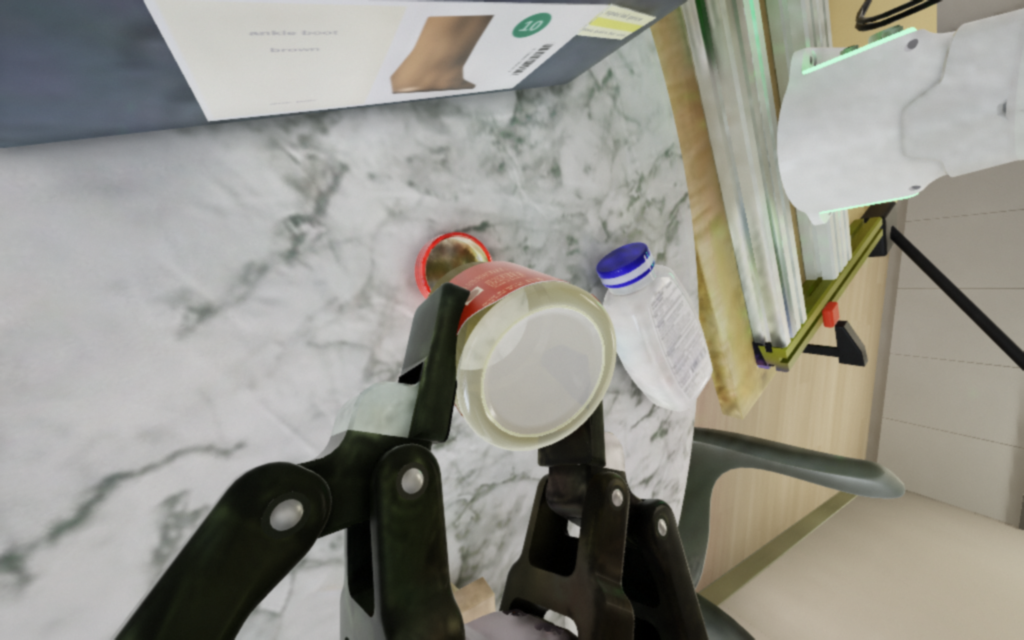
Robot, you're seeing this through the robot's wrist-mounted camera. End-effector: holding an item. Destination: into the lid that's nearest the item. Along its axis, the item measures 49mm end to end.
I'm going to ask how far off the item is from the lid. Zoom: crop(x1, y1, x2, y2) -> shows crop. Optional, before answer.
crop(180, 80, 650, 550)
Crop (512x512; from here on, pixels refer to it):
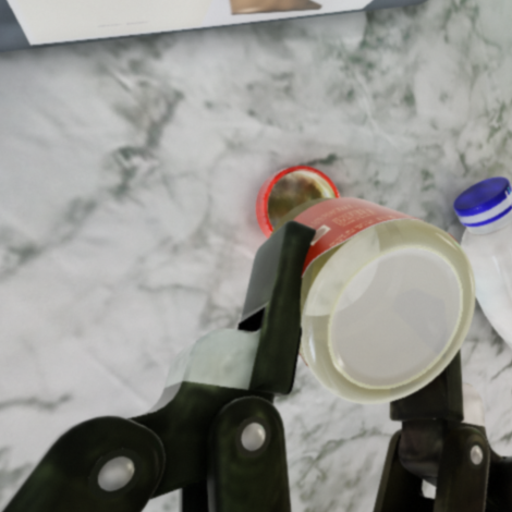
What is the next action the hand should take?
Swing the item's back end 12 degrees up in the image and 6 degrees away from the camera, pivoting on its leading end. Move the item 20 mm up in the image and 24 mm away from the camera. Then guide it straight in.
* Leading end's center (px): [325, 259]
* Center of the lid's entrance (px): [305, 209]
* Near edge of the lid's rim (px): [266, 207]
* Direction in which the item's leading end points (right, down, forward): [-0.43, -0.29, 0.86]
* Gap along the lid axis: 71 mm
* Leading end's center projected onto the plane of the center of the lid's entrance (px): [258, 248]
